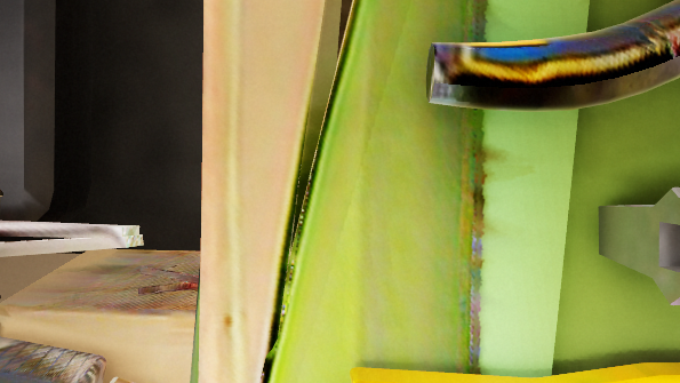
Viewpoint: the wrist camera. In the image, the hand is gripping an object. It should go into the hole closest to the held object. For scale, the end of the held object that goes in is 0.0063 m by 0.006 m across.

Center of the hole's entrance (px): (670, 246)
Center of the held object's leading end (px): (134, 236)
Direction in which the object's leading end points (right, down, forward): [0.95, -0.04, -0.31]
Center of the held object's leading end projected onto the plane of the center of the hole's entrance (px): (653, 223)
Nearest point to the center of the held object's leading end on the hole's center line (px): (128, 260)

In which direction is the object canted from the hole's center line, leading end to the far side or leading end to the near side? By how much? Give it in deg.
20 degrees to the near side

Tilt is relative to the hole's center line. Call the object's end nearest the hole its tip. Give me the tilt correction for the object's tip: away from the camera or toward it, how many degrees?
Away from the camera, 20°

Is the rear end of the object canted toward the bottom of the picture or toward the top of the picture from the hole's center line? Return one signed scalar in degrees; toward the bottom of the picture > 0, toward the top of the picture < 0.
0

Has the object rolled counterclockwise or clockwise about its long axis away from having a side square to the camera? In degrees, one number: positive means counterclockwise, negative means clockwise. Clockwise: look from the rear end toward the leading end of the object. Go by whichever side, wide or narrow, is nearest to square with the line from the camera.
-3

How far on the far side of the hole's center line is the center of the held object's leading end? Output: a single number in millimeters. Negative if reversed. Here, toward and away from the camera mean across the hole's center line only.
6.0

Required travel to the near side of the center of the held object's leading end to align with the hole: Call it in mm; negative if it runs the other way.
6.0
